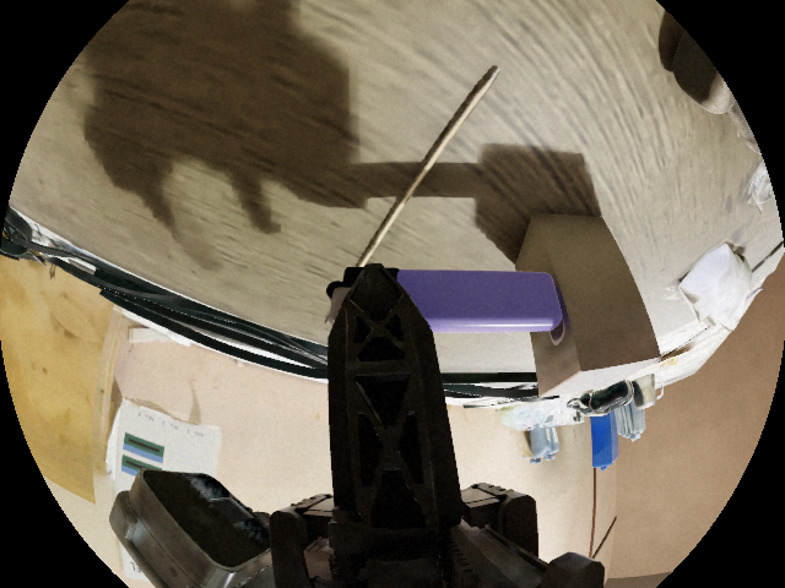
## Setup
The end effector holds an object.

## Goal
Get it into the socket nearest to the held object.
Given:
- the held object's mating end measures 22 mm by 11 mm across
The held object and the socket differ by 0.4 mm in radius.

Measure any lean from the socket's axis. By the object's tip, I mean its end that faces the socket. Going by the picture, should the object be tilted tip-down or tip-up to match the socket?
tip-up
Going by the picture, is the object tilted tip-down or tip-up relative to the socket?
tip-down
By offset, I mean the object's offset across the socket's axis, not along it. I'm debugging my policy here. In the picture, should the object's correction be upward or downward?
Downward
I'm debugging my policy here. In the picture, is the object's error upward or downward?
Upward
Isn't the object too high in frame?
Yes
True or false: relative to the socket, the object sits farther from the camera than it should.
False
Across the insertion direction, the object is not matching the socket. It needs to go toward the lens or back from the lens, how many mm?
Back from the lens, 5.5 mm.
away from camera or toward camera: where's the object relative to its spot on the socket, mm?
toward camera, 5.5 mm
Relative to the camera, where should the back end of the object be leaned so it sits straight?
Away from the camera
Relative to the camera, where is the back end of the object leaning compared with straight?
Toward the camera
